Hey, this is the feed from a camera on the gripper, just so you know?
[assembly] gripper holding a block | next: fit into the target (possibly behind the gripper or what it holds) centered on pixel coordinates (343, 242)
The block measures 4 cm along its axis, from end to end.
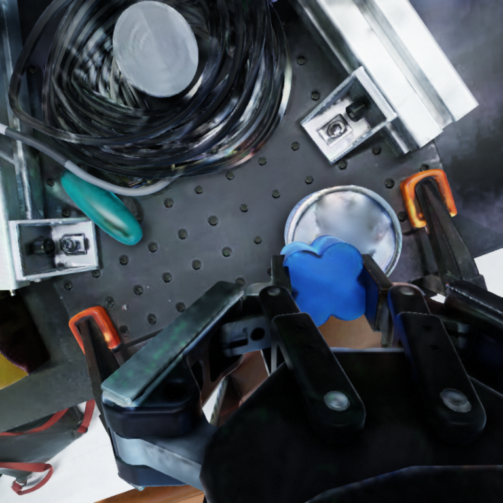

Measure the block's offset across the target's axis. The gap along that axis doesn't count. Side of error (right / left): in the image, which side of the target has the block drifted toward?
Left

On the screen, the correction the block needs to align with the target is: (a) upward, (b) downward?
(a) upward

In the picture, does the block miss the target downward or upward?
It misses downward in the picture.
